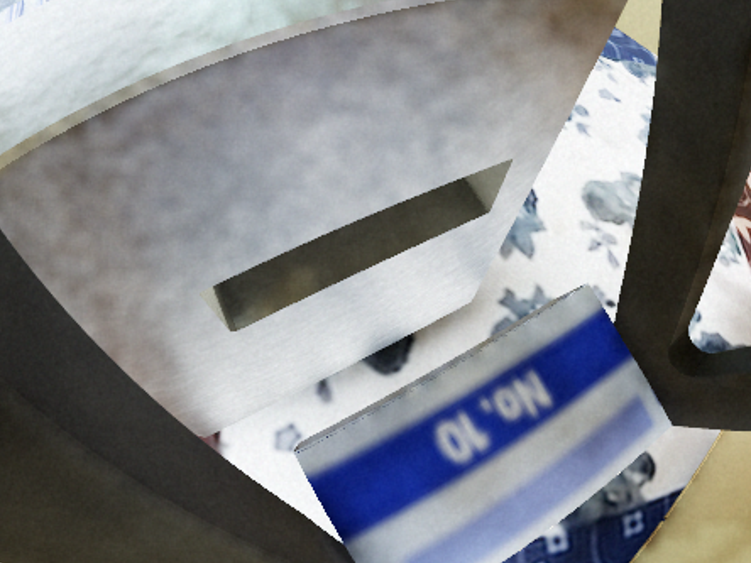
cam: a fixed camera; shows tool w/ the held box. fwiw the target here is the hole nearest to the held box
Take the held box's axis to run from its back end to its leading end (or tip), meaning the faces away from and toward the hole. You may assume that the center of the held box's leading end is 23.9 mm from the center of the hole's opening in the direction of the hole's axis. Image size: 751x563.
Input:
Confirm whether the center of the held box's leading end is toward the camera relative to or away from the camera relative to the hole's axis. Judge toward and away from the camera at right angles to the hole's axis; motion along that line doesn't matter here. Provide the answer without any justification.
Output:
Toward
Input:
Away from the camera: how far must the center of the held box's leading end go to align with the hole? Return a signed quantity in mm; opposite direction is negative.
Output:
3
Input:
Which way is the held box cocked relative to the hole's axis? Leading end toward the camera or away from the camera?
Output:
Toward
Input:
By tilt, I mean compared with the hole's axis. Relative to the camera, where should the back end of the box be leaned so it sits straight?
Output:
Toward the camera
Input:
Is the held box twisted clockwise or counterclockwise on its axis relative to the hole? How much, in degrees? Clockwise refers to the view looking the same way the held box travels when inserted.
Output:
Counterclockwise, 1°
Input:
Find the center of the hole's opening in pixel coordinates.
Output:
(368, 244)
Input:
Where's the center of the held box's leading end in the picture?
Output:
(444, 365)
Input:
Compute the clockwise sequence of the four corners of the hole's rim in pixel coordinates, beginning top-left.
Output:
(198, 293), (514, 155), (490, 212), (232, 333)
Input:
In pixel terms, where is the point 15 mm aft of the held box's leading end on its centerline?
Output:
(494, 451)
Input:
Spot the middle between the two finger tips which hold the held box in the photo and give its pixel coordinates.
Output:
(517, 490)
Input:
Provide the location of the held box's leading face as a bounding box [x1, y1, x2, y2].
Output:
[290, 280, 589, 452]
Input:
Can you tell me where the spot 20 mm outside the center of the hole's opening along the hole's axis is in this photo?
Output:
(429, 346)
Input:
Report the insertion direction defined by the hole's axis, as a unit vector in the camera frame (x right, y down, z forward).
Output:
[-0.52, -0.80, 0.29]
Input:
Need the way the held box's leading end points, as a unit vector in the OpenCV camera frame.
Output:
[-0.49, -0.86, 0.12]
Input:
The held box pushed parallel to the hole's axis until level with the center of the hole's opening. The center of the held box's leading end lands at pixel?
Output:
(367, 236)
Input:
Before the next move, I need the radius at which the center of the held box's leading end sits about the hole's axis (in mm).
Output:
3 mm
